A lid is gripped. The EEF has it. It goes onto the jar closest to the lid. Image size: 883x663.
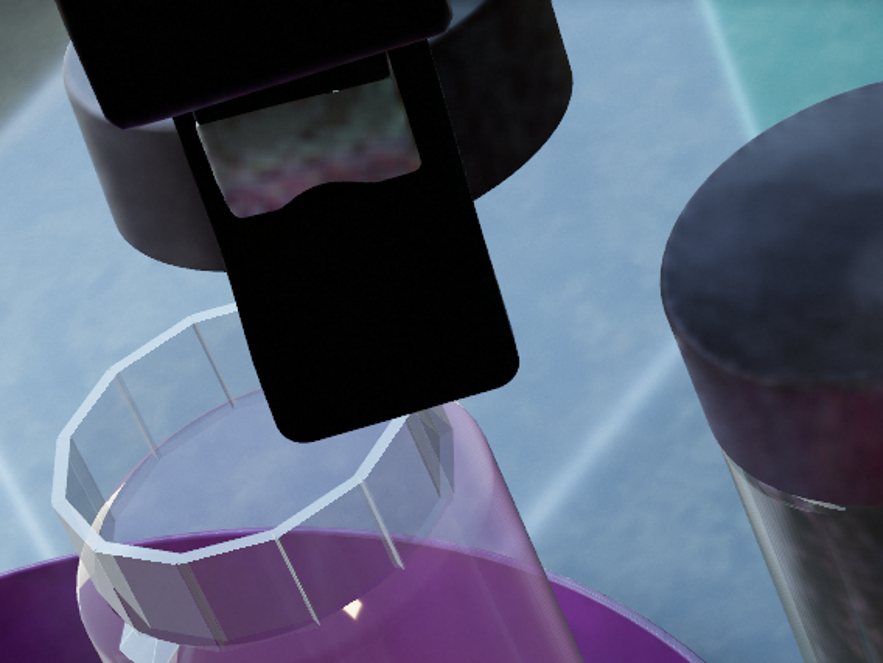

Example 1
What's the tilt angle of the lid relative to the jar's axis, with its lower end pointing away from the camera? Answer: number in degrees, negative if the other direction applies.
-8
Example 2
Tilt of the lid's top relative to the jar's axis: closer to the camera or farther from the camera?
Farther
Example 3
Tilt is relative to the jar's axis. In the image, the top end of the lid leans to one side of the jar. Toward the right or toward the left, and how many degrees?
Toward the right, 5°
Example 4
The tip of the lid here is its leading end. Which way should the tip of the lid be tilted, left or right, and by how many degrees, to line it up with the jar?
Right, 5 degrees
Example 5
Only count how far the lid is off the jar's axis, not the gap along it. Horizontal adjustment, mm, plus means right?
-20 mm
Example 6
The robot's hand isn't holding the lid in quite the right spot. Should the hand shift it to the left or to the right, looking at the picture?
It should shift it to the left.
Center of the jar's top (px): (232, 422)
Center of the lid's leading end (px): (340, 142)
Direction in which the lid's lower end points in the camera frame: [0.30, 0.80, 0.52]
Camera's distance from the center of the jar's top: 39.6 cm
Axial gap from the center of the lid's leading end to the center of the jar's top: 25 mm
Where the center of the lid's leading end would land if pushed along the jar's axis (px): (431, 347)
